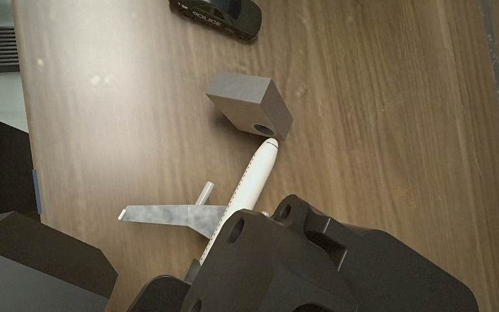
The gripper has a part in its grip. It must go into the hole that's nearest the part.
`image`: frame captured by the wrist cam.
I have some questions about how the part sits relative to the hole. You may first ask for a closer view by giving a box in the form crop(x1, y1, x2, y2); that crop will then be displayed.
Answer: crop(230, 100, 330, 200)
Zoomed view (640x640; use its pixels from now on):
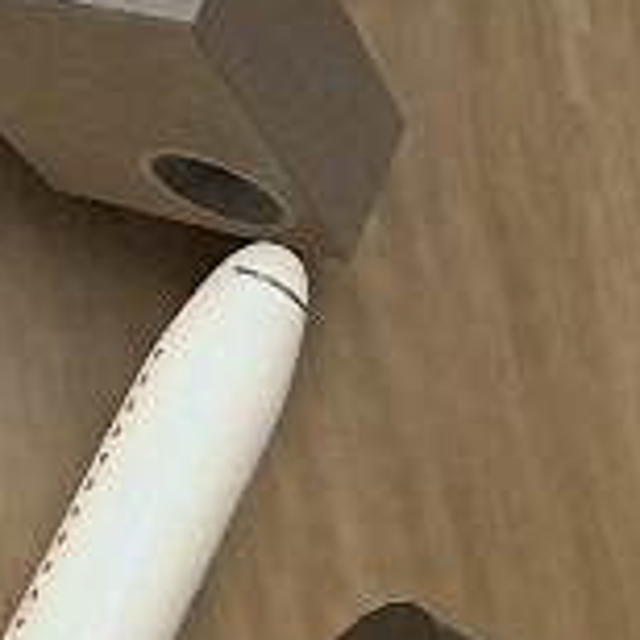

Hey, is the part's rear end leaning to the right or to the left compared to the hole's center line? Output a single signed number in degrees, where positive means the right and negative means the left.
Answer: -3.2

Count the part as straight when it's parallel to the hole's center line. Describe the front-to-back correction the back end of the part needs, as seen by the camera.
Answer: Leaning away from the camera
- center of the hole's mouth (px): [216, 190]
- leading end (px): [283, 247]
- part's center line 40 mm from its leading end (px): [125, 571]
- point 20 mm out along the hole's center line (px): [147, 352]
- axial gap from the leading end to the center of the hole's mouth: 3.6 mm
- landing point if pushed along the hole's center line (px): [295, 218]
